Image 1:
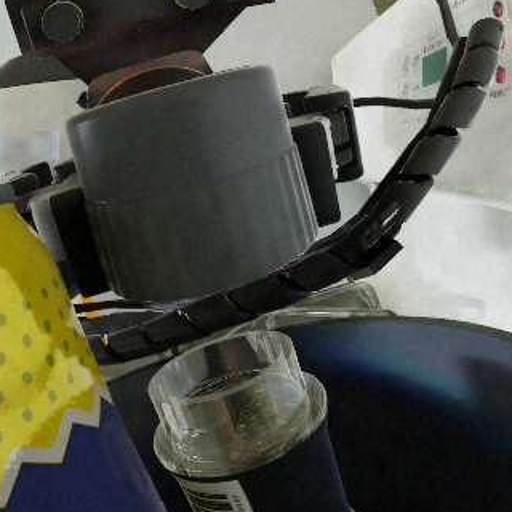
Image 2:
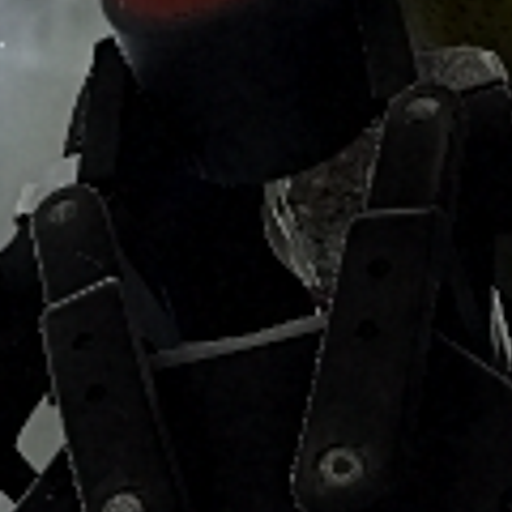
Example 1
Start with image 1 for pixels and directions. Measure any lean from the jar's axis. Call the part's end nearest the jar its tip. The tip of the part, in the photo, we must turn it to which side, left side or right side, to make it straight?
right
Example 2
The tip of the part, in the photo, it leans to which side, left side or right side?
left
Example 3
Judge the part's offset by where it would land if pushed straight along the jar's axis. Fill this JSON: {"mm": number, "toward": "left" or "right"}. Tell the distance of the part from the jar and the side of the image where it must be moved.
{"mm": 6.2, "toward": "left"}
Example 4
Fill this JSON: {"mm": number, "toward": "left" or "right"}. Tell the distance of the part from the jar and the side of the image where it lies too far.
{"mm": 6.2, "toward": "right"}
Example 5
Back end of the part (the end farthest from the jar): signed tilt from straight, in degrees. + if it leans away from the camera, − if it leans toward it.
-10°
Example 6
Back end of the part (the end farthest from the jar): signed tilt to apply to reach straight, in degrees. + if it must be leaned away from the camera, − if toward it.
10°
